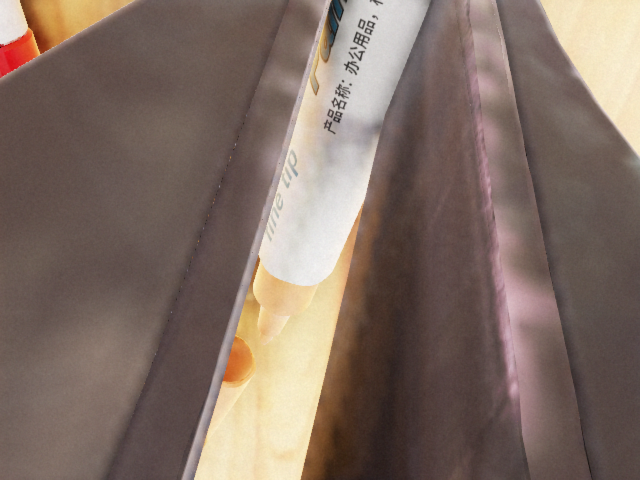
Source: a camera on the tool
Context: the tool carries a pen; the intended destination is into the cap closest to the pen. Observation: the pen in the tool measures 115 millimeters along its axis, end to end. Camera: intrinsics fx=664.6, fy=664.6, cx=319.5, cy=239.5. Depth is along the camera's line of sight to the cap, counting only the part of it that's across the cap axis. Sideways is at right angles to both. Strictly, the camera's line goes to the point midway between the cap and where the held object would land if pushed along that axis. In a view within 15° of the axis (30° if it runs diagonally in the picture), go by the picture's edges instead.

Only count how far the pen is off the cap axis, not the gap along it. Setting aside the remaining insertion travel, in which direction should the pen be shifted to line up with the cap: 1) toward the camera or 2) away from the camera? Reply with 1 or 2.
1

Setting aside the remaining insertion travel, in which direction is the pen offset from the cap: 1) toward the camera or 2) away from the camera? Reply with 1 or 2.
2

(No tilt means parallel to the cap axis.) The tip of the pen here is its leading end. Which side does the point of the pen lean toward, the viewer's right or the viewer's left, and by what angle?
The viewer's right, 8°

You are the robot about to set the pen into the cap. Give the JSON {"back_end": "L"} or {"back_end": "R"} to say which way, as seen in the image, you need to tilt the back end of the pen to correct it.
{"back_end": "R"}

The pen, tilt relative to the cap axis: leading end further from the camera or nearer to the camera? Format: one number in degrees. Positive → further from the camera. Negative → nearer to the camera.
6

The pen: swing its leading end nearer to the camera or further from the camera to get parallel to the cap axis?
Nearer

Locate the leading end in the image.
[263, 342]

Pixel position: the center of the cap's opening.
[224, 356]

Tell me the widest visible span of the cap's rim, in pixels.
59 px

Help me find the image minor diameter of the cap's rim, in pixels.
46 px

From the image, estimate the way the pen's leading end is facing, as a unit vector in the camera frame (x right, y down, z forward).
[-0.27, 0.68, 0.69]

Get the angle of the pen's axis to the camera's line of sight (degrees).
37 degrees

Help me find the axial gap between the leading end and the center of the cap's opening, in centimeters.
0.47 cm

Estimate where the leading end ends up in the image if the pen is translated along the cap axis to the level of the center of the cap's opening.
[254, 357]

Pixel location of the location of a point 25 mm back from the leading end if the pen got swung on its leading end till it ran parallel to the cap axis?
[321, 252]

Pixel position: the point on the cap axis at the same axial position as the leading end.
[233, 341]
